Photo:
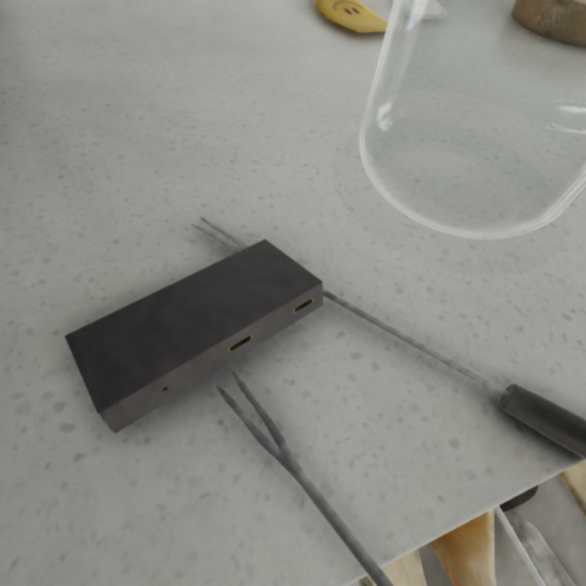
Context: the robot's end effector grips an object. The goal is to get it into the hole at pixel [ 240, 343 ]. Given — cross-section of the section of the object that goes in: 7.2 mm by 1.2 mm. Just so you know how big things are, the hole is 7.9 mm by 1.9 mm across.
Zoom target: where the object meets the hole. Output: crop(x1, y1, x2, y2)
crop(150, 300, 290, 440)
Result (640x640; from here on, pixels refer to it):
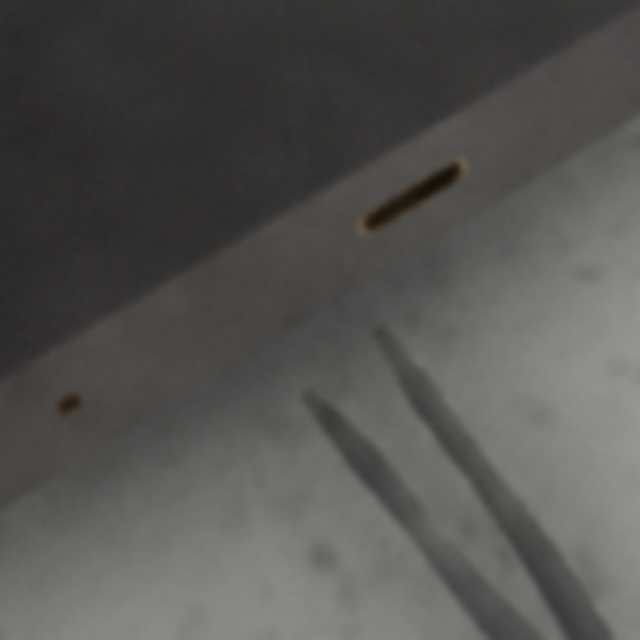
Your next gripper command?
Turn the object 16.6 deg clockwise, as seen from its tail end. Shift the object 10.2 mm to the right. Then slide it straight in.
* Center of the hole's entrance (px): (413, 197)
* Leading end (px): (343, 361)
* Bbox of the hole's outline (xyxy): [362, 163, 461, 231]
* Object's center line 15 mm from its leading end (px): (473, 529)
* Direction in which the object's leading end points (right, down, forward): [-0.62, -0.53, 0.58]
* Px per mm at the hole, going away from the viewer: 9.1
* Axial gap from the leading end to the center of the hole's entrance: 6.5 mm
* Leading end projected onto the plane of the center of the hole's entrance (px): (294, 298)
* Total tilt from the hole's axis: 1.7 deg
